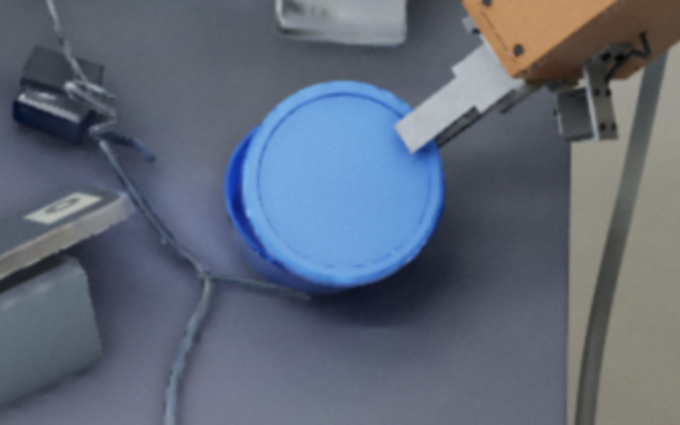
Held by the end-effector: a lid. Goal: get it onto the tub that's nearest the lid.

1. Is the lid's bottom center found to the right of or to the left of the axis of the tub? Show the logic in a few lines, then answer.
Bottom at (342, 185), tub at (318, 188)
Gap along the axis ≈ 17.1 mm
Pushed straight on, it lands at (339, 204)
Its miss has a component of 23.7 px to the right
Scale that way ≈ 2.13 px/mm
Offset = 23.7 / 2.13 = 11.1 mm
So: right

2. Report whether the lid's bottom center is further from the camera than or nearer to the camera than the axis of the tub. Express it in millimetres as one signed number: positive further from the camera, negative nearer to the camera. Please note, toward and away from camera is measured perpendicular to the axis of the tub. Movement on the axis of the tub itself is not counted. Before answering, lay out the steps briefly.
Bottom at (342, 185), tub at (318, 188)
Gap along the axis ≈ 17.1 mm
Pushed straight on, it lands at (339, 204)
Its miss has a component of 12.4 px nearer to the camera
Scale that way ≈ 1.82 px/mm
Offset = 12.4 / 1.82 = 6.8 mm
So: -6.8

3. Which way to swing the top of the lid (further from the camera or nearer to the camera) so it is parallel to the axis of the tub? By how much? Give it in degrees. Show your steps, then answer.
Bottom at (342, 185)
10 mm back along its center line: (344, 178)
If it were straight, that would be at (344, 174)
The difference has a component of 3.5 px nearer to the camera
At about 1.84 px/mm, that's 3.5 / 1.84 = 1.9 mm
Its top leans asin(1.9 / 10) = 11° that way, so its bottom points further from the camera
So: 11° further
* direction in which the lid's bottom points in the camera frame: [-0.12, 0.32, 0.94]
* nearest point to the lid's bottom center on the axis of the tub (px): (320, 169)
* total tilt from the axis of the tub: 11°
